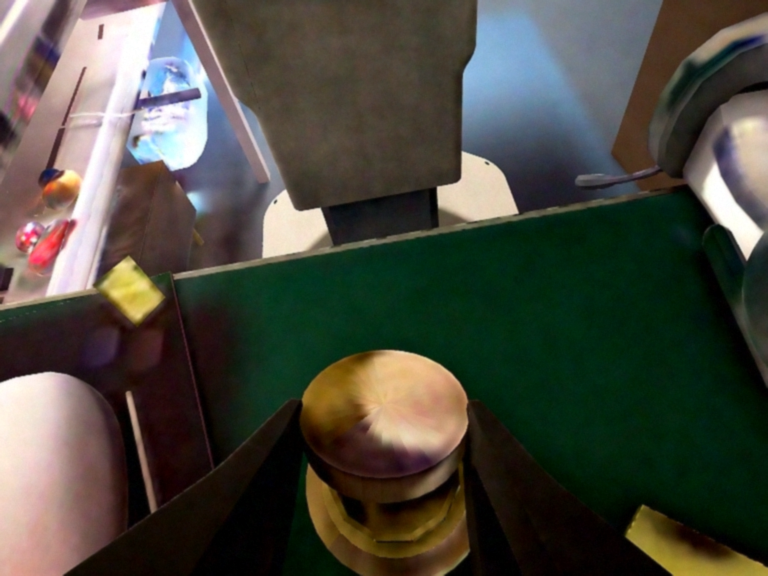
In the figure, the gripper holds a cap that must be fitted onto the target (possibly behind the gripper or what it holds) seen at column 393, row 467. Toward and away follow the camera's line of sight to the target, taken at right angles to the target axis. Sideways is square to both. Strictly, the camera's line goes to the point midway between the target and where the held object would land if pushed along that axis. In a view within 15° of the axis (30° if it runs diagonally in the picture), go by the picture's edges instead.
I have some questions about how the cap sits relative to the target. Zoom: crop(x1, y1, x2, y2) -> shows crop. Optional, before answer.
crop(220, 230, 560, 570)
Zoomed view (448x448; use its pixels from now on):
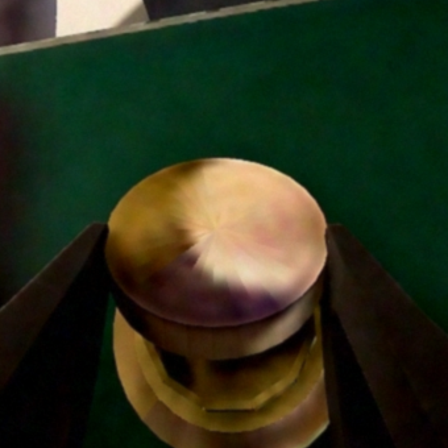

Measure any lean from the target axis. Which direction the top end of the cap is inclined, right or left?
It is inclined to the right.

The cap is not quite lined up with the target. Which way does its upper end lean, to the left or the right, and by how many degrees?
To the right, 15°

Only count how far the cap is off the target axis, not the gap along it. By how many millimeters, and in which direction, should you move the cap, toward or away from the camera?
7 mm toward the camera

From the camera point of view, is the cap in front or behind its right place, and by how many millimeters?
Behind, 7 mm

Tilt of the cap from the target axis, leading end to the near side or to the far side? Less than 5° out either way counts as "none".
near side
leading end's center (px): [217, 261]
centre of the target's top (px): [228, 312]
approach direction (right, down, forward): [0.13, 0.54, 0.83]
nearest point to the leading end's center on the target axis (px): [221, 299]
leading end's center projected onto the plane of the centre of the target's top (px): [223, 277]
